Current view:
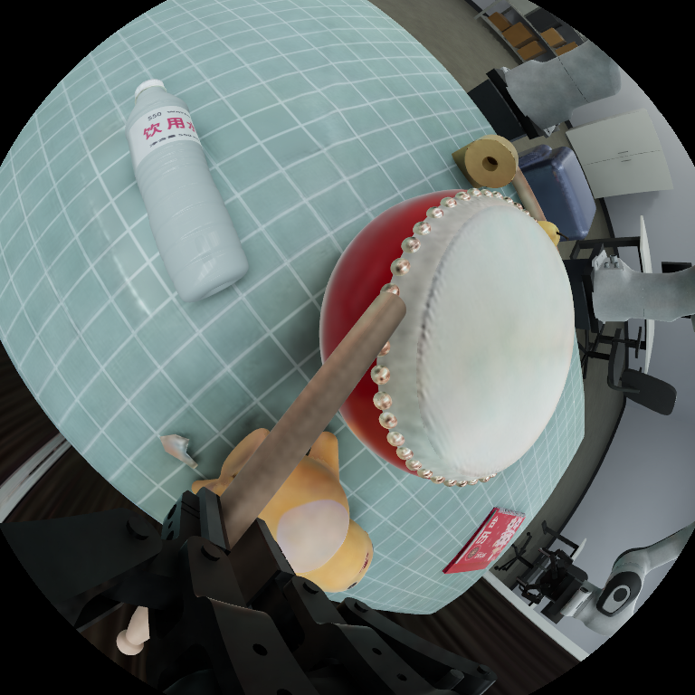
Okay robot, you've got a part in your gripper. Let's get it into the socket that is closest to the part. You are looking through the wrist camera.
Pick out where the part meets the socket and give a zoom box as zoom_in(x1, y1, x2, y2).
zoom_in(260, 80, 560, 380)
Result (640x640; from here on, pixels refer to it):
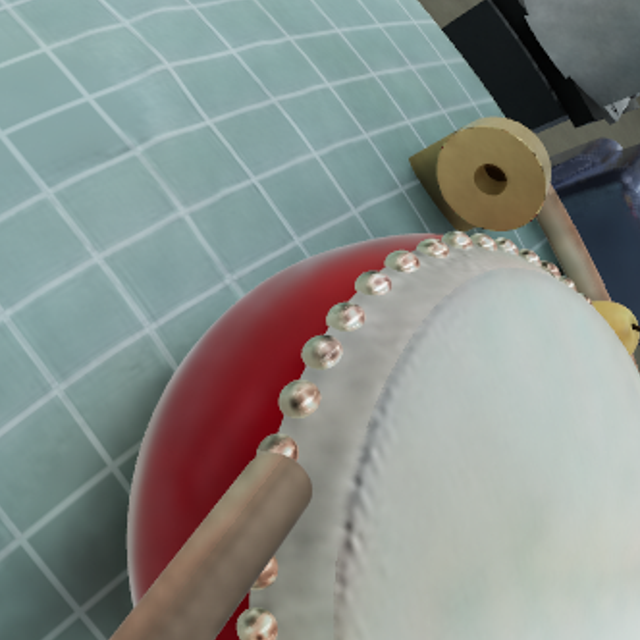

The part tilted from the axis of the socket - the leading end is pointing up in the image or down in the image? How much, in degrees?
Up, 3 degrees

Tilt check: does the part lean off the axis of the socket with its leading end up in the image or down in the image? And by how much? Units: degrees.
Up, 3 degrees

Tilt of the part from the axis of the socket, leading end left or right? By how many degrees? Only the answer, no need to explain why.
Right, 1 degree

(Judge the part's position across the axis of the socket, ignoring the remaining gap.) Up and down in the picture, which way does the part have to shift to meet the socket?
Up

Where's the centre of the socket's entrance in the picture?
(490, 179)

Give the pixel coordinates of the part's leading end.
(288, 471)

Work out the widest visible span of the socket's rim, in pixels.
35 px

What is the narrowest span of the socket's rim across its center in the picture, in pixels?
30 px

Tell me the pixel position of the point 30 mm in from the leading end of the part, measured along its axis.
(211, 574)

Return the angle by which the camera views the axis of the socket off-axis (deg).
17 degrees

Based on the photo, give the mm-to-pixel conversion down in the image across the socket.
1.7

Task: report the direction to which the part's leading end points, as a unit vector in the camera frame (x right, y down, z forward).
[0.57, -0.74, 0.36]

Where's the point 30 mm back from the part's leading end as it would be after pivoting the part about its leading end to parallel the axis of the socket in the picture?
(214, 573)

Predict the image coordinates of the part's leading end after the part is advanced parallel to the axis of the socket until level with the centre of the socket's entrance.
(489, 187)
